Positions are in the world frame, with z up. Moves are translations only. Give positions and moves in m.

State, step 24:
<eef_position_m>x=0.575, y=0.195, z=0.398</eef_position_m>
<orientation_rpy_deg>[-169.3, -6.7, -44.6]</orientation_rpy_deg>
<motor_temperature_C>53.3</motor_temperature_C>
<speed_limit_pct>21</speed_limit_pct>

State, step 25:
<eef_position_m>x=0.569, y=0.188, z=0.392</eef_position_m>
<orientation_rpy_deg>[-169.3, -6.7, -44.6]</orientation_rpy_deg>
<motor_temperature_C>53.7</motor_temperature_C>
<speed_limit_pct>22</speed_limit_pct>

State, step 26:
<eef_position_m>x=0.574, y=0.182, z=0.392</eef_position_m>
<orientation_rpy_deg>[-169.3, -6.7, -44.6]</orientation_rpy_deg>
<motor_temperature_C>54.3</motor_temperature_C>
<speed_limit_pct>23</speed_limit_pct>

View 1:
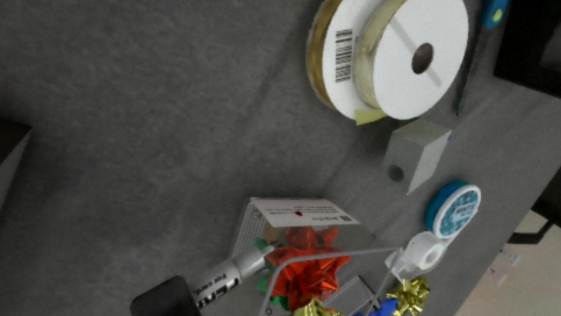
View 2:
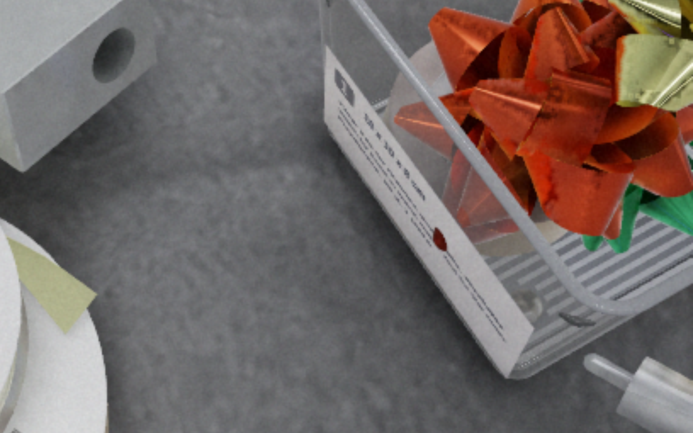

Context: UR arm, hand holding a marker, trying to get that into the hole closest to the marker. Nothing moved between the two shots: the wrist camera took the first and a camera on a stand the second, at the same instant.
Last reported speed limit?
23%
